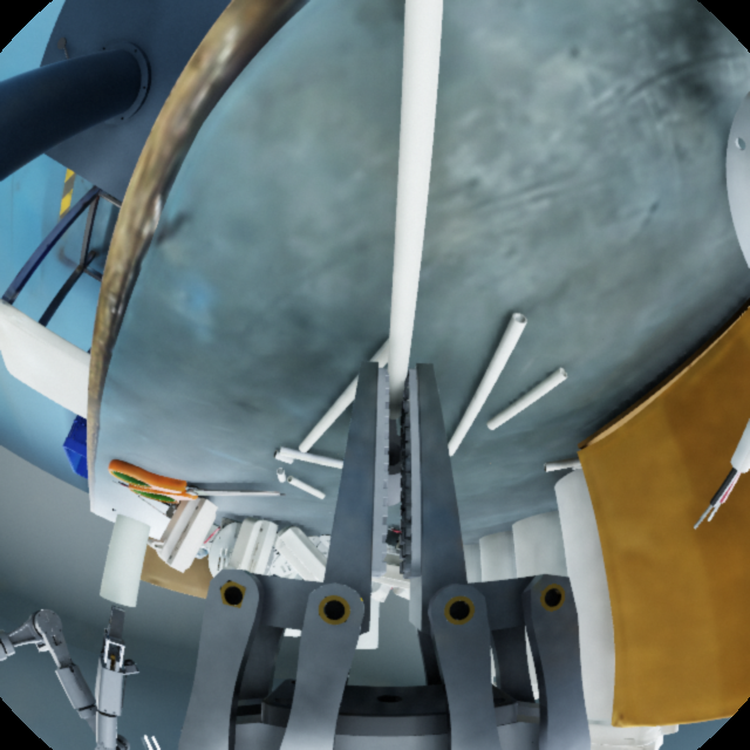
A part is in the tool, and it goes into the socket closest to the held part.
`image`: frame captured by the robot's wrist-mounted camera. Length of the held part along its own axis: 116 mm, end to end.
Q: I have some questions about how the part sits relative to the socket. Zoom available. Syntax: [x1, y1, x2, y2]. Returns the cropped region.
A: [320, 350, 460, 490]
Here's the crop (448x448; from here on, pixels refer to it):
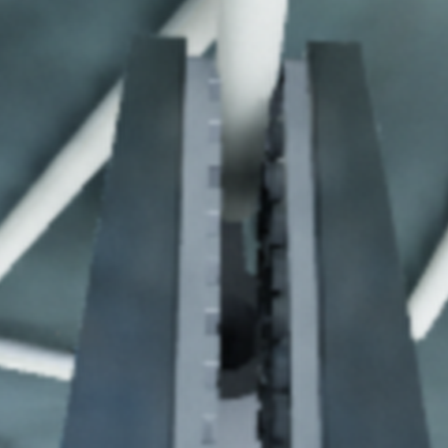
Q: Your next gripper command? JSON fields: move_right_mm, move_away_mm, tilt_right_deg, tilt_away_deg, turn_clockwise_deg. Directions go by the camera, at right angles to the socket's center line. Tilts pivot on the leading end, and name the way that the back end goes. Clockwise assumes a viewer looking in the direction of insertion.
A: {"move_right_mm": -0.2, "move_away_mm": -3.6, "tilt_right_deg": -1, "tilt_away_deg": -1, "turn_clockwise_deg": 0}
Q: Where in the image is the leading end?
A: [233, 199]
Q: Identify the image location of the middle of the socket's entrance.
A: [223, 332]
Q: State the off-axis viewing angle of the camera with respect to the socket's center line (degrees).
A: 24.9
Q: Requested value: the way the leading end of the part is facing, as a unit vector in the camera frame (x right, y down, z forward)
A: [-0.01, 0.62, 0.78]
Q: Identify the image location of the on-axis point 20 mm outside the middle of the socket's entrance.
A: [228, 249]
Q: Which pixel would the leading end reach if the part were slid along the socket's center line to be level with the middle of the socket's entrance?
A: [227, 305]
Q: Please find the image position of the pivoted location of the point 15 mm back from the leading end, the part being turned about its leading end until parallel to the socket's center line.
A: [239, 109]
